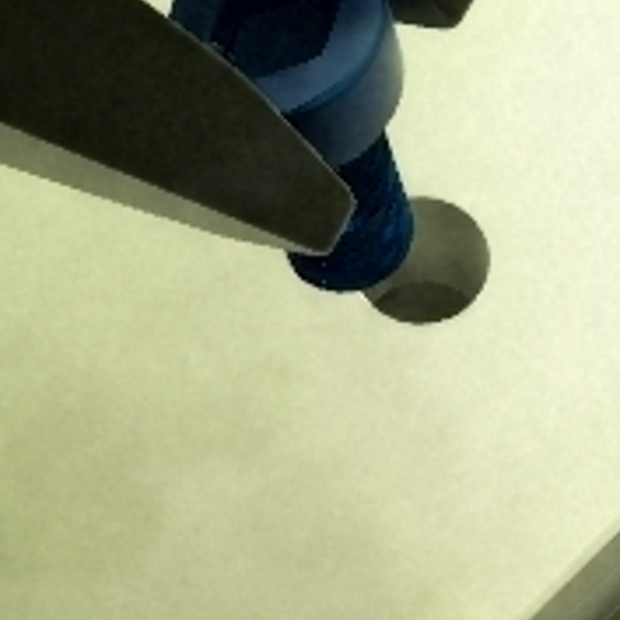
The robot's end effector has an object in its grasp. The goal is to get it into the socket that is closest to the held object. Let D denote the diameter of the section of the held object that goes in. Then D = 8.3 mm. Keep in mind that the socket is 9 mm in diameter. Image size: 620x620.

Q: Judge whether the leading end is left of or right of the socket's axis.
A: left
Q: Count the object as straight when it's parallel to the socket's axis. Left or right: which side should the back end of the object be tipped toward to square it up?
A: Right
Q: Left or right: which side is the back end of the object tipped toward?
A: Left
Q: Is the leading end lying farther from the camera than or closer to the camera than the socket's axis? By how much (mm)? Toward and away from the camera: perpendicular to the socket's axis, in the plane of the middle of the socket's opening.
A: closer, 8 mm
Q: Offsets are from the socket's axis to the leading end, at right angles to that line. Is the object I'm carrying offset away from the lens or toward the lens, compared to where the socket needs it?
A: It's offset toward the lens.
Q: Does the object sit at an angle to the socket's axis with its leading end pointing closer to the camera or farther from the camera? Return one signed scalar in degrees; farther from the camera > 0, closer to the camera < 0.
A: -3
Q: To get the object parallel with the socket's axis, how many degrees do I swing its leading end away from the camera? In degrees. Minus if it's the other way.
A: 3
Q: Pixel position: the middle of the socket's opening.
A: (420,260)
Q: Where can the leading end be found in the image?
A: (349,236)
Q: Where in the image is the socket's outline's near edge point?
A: (424,322)
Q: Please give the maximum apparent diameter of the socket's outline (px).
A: 136 px
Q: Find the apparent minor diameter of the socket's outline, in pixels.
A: 124 px
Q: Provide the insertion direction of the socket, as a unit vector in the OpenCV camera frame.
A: [-0.03, 0.33, 0.94]
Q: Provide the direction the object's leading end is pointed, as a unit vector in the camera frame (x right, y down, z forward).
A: [0.10, 0.38, 0.92]
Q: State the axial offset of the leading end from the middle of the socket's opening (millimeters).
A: 24 mm
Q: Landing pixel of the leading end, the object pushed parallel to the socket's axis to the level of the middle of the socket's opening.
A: (358,380)
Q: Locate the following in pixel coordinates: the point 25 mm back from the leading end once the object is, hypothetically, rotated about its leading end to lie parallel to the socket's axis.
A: (339,63)
